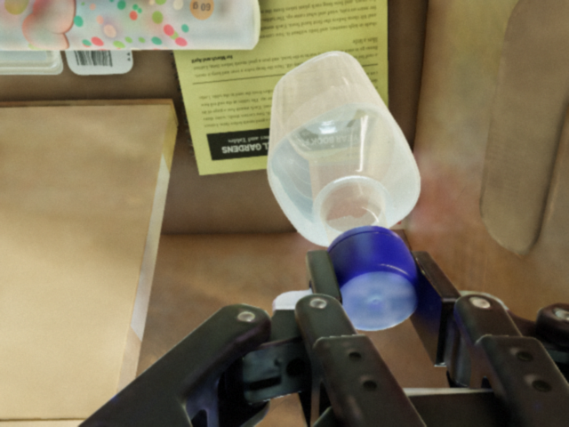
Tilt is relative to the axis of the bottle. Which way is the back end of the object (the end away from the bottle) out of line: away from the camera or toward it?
Away from the camera
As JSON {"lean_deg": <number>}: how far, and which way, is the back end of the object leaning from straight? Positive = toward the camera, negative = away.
{"lean_deg": -6.2}
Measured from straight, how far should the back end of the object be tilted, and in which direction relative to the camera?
6.2°, toward the camera
